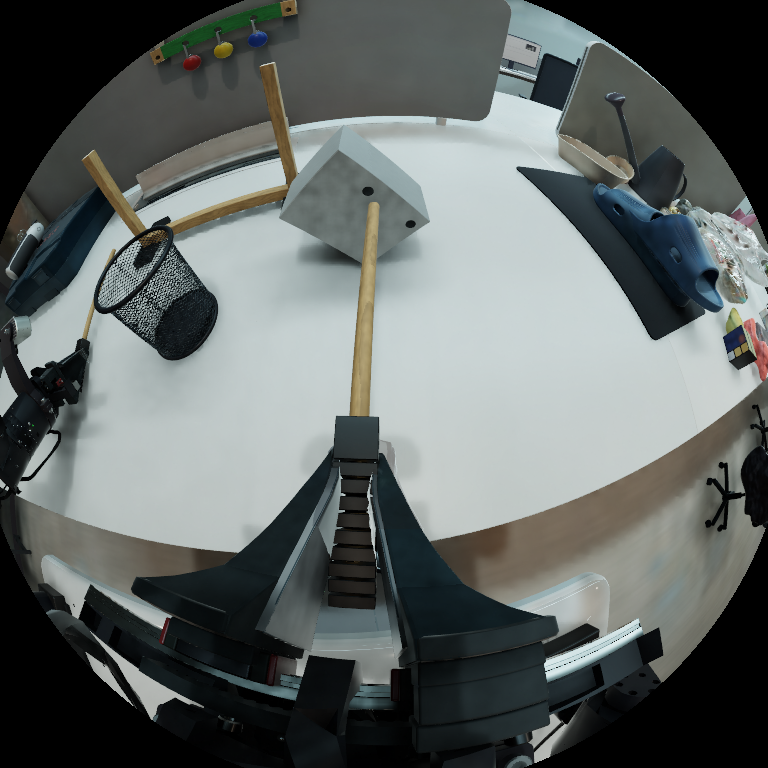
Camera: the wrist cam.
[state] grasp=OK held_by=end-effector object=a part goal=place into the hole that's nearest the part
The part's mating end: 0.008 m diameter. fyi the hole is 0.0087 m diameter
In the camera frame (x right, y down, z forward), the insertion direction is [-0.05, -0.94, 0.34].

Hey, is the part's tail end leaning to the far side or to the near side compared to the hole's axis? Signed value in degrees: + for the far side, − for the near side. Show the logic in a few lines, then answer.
Leading end at (374,205)
50 mm back along its center line: (370,246)
If it were straight, that would be at (375,250)
The difference has a component of 4.7 px to the near side
At about 1.19 px/mm, that's 4.7 / 1.19 = 3.9 mm
Its tail end leans asin(3.9 / 50) = 4° that way, so its leading end points to the far side
Answer: -4
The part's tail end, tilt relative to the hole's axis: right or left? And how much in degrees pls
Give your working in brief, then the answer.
Leading end at (374,205)
50 mm back along its center line: (370,246)
If it were straight, that would be at (375,250)
The difference has a component of 5.3 px left
At about 1.68 px/mm, that's 5.3 / 1.68 = 3.2 mm
Its tail end leans asin(3.2 / 50) = 4° that way, so its leading end points right
Answer: 4° left
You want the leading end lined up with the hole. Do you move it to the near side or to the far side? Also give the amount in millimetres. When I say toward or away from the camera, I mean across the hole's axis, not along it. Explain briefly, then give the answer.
Leading end at (374,205), hole at (368,191)
Gap along the axis ≈ 17.2 mm
Pushed straight in, it lands at (373,193)
Its miss has a component of 2.7 px to the far side
Scale that way ≈ 1.05 px/mm
Offset = 2.7 / 1.05 = 2.6 mm
Answer: 2.6 mm to the near side
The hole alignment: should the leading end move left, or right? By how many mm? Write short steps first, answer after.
Leading end at (374,205), hole at (368,191)
Gap along the axis ≈ 17.2 mm
Pushed straight in, it lands at (373,193)
Its miss has a component of 5.4 px right
Scale that way ≈ 1.33 px/mm
Offset = 5.4 / 1.33 = 4.1 mm
Answer: 4.1 mm left
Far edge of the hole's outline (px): (368,195)
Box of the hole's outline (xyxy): [362, 186, 373, 195]
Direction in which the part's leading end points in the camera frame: [0.02, -0.91, 0.41]
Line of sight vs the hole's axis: 31°
